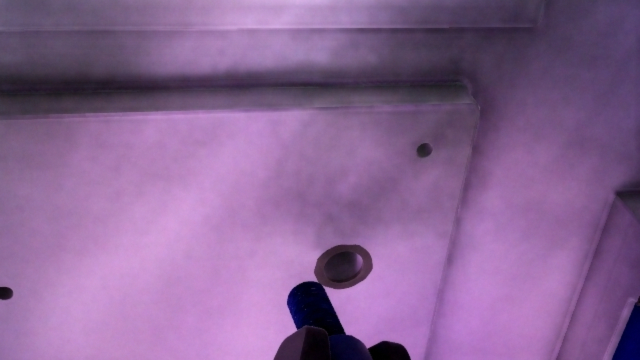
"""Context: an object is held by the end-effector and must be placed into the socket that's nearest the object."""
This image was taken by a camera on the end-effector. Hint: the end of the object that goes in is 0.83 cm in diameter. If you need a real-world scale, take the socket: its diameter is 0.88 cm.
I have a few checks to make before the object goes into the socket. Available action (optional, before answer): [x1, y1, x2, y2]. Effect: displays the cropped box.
[160, 110, 410, 360]
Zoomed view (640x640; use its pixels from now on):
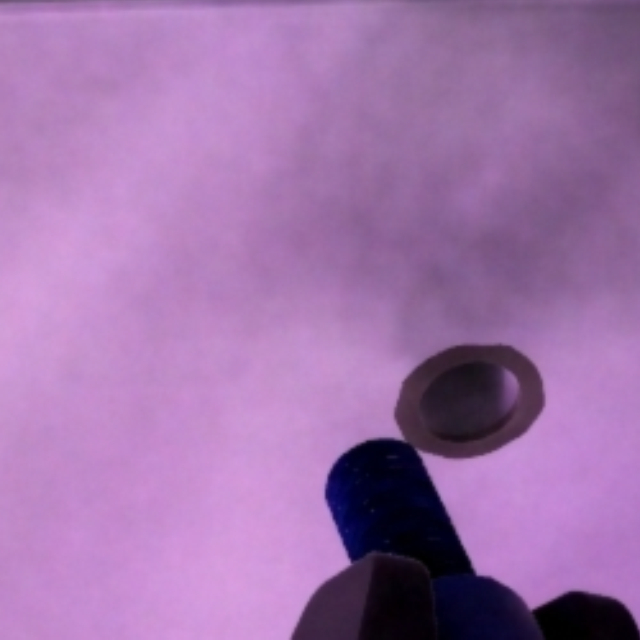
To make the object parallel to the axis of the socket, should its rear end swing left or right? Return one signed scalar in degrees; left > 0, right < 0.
+4
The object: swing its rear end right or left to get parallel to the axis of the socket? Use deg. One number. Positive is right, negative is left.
-4
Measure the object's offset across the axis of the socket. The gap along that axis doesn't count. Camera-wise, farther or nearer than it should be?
Nearer
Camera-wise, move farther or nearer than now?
Farther
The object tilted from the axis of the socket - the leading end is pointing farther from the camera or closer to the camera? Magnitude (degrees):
Farther, 7°
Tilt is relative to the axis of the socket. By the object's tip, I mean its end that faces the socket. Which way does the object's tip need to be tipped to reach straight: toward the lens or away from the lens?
Toward the lens, by 7°.
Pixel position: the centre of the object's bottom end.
(373, 477)
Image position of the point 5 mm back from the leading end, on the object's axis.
(388, 514)
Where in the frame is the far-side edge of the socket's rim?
(480, 439)
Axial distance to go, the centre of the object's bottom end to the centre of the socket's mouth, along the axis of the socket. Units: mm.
10.1 mm
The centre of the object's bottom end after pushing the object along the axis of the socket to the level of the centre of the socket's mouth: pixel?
(350, 393)
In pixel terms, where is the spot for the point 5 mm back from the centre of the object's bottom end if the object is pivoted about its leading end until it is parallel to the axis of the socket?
(385, 522)
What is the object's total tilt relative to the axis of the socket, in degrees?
8°
